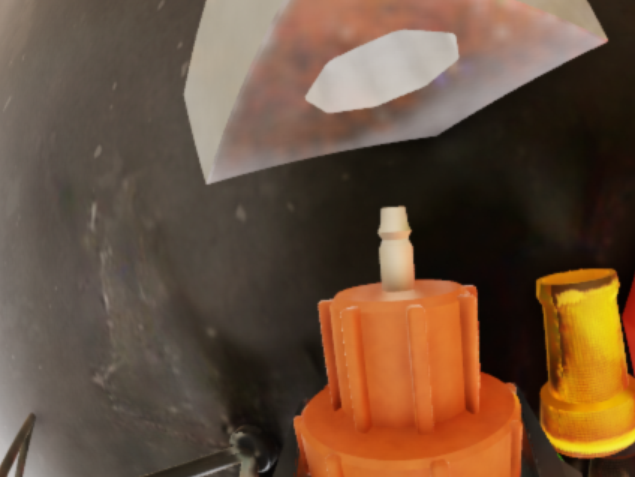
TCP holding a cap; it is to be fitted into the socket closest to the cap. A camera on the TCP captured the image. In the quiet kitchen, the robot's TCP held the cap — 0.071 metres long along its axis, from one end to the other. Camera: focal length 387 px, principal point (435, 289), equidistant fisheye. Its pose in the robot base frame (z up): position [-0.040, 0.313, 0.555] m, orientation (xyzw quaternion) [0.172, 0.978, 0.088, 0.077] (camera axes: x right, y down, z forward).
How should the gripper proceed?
Swing the cap's tail end 17.0 degrees right, pivoting on its leading end. Move the cap 10.1 mm right. Then push it straight in.

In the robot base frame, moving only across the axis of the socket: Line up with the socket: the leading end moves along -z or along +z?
-z

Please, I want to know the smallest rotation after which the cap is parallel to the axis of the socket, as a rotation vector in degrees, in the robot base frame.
[-2, 0, 17]

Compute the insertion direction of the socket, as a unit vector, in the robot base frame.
[0.00, -1.00, 0.00]

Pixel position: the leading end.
(393, 207)

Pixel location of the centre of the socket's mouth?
(384, 74)

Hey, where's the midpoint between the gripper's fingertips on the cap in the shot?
(408, 390)

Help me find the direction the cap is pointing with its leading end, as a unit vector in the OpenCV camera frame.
[-0.06, -0.99, -0.16]

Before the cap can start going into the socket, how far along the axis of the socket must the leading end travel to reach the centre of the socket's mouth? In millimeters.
34.5 mm

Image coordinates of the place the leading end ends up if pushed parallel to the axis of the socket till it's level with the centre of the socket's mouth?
(348, 88)

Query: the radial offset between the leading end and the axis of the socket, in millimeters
10.1
